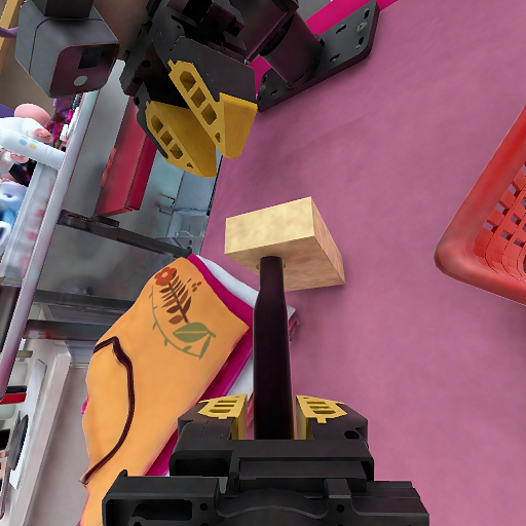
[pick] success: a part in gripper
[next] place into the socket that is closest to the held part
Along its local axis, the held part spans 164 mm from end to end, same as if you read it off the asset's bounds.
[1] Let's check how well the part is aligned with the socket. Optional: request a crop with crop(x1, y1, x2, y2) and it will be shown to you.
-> crop(200, 230, 350, 380)
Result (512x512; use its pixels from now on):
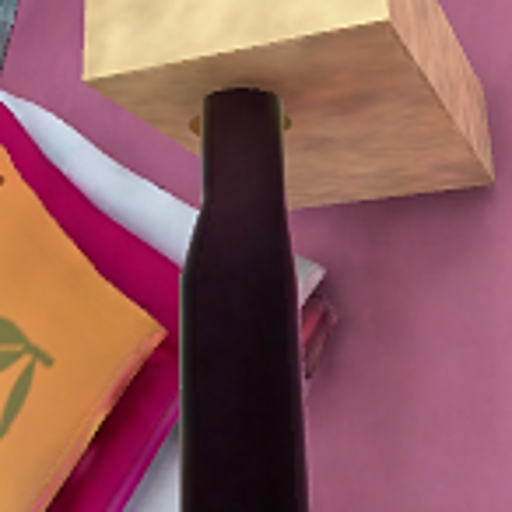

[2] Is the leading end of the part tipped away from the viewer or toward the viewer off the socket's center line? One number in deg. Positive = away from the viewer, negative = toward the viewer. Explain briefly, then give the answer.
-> If it were straight, the part would be seen about 68° from end-on
It's seen about 69° from end-on
Its rear end leans 69 - 68 = 1° away from the viewer, so its leading end points toward the viewer
=> -1

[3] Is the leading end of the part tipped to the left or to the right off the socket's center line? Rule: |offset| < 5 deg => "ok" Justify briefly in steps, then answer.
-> Leading end at [241, 99]
50 mm back along its center line: [241, 335]
If it were straight, that would be at [246, 335]
The difference has a component of 5.0 px to the left
At about 5.06 px/mm, that's 5.0 / 5.06 = 1.0 mm
Its rear end leans asin(1.0 / 50) = 1° that way, so its leading end points to the right
=> ok

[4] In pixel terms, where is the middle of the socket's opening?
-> [239, 125]

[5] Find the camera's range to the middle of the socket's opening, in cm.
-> 21.8 cm

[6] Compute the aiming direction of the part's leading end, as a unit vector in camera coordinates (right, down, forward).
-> [0.01, -0.94, 0.35]

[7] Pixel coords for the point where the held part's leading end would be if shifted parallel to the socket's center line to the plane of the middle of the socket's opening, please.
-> [240, 98]
